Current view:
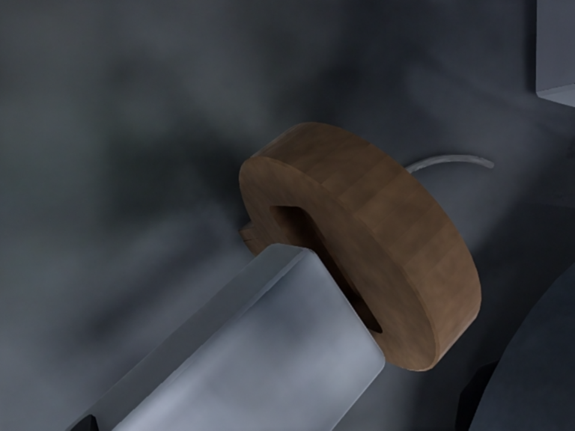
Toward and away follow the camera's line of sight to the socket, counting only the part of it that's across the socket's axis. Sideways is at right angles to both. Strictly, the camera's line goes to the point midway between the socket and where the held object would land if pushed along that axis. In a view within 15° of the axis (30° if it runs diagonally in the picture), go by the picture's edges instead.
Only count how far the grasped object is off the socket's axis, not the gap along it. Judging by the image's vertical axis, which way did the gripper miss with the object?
Down
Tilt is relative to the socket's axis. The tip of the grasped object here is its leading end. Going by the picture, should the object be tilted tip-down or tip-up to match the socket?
tip-down
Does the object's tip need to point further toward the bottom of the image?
Yes
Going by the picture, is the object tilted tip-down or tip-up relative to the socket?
tip-up
